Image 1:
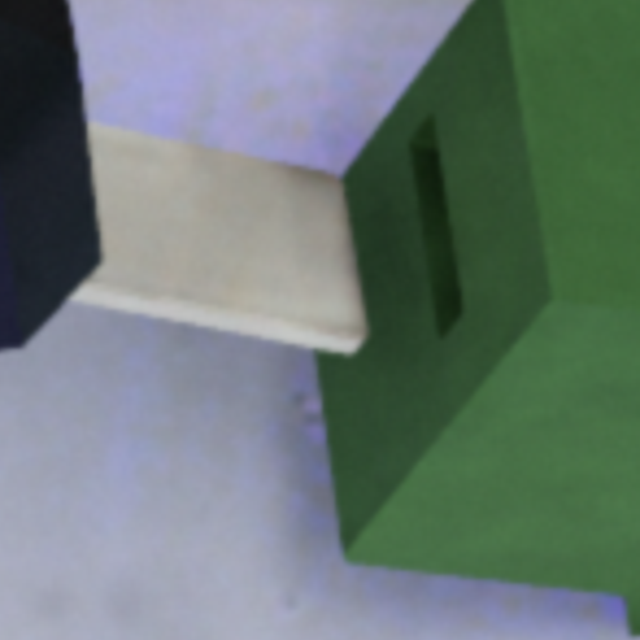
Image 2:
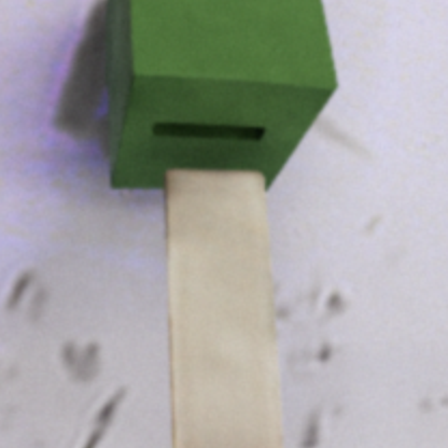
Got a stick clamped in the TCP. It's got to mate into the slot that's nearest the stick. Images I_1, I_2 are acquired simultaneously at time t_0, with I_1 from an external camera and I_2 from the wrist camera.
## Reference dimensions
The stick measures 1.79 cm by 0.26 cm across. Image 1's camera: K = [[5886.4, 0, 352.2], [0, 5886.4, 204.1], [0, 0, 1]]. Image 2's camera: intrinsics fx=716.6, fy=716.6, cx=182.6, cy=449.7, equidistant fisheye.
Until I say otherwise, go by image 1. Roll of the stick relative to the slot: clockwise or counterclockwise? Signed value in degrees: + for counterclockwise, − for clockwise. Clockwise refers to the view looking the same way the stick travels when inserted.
5

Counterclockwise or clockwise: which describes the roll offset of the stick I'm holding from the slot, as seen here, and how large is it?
Counterclockwise, 5°.

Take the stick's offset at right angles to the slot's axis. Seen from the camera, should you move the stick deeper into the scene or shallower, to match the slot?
Shallower

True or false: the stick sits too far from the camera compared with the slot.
True

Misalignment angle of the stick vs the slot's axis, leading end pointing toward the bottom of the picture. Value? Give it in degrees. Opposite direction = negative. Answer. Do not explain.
3

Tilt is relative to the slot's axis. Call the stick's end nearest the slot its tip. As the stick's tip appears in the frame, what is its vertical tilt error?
Tip tilted down
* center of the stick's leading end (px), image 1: (351, 264)
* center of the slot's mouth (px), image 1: (436, 225)
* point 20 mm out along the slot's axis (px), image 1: (214, 193)
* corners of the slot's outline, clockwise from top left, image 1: (432, 109), (463, 312), (439, 343), (408, 141)
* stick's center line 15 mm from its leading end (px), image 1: (188, 232)
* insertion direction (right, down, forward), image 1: [0.91, 0.13, 0.40]
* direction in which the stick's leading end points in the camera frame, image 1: [0.89, 0.18, 0.42]
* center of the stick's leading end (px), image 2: (213, 172)
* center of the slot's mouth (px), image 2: (208, 131)
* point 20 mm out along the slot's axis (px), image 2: (216, 233)
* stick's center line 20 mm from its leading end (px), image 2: (219, 273)
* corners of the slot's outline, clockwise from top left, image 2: (153, 122), (266, 127), (259, 140), (149, 136)
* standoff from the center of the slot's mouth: 5.7 mm
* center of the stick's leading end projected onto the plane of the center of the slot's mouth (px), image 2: (211, 145)
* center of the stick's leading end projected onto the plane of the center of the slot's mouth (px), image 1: (413, 273)
